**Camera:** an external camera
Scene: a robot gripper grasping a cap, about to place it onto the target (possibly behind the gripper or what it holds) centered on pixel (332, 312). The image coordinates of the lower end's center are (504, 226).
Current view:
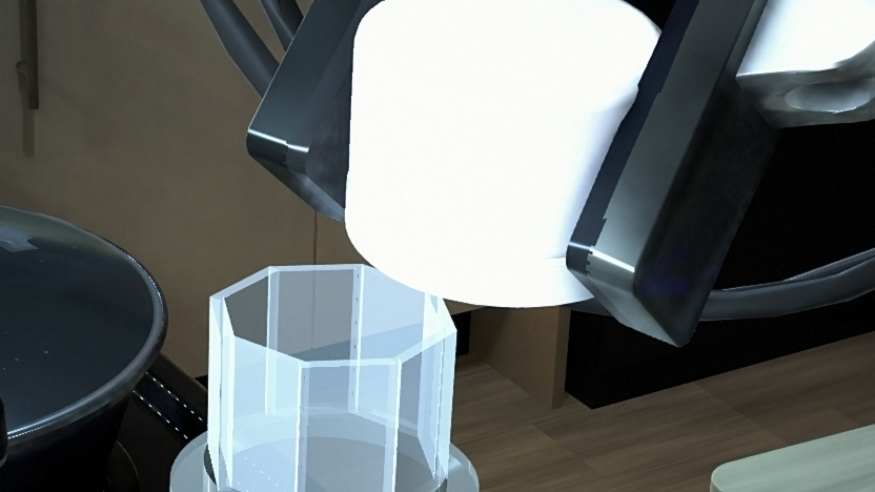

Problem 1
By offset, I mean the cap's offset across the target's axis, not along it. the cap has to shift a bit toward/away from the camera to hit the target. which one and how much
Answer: away, 8.7 mm
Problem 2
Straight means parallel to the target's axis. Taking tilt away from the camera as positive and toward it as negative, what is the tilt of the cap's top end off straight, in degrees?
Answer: -6°
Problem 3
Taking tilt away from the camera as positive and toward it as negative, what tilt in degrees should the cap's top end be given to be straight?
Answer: +6°
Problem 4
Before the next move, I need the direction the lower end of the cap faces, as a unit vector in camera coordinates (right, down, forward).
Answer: [-0.08, 0.84, 0.53]
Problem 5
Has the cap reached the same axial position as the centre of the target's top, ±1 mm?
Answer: no
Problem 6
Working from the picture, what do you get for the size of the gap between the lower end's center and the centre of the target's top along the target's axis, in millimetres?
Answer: 14.6
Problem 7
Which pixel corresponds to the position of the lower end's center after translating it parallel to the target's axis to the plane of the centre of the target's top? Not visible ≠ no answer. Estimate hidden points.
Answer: (496, 357)
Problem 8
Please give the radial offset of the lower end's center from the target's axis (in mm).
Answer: 19.3
